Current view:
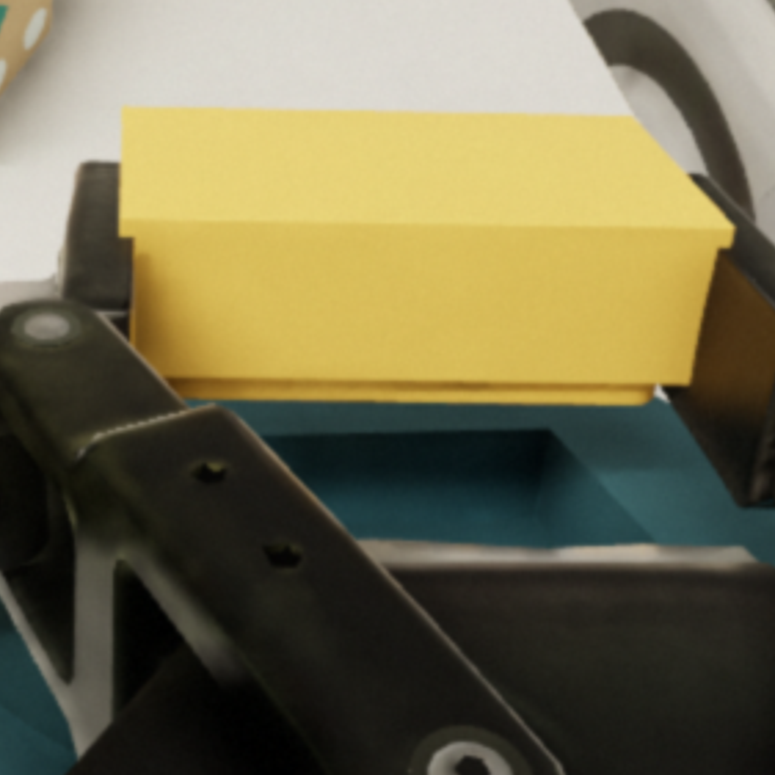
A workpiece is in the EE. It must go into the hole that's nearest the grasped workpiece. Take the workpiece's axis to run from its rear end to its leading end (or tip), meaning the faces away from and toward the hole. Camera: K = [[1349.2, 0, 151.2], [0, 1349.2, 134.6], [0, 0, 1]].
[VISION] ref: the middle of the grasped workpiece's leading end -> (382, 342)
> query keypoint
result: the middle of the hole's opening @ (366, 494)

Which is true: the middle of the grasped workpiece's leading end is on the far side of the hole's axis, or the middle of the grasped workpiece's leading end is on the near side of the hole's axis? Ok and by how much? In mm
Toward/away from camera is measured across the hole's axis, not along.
2.5 mm to the near side

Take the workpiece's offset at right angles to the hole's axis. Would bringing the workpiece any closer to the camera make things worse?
Yes

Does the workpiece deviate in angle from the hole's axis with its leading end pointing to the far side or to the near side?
Far side

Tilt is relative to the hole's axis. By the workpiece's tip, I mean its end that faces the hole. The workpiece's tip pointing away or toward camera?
away

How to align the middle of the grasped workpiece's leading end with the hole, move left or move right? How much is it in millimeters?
0.0 mm

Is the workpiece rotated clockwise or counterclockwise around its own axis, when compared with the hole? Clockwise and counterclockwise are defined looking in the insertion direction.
Clockwise

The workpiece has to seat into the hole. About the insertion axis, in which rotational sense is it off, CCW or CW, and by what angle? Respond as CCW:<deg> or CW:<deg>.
CW:8
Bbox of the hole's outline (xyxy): [96, 428, 670, 579]
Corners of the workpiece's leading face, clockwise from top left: (140, 285), (589, 292), (662, 407), (141, 400)
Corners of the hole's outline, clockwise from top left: (96, 439), (549, 428), (670, 556), (132, 579)
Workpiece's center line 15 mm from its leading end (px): (394, 230)
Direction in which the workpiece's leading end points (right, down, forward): [-0.02, 0.92, 0.38]
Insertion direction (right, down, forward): [-0.06, 0.97, 0.25]

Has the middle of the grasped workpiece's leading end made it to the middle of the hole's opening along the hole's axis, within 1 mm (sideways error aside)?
No
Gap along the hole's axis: 21.9 mm
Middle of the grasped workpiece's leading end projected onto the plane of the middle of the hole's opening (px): (365, 504)
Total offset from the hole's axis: 2.5 mm
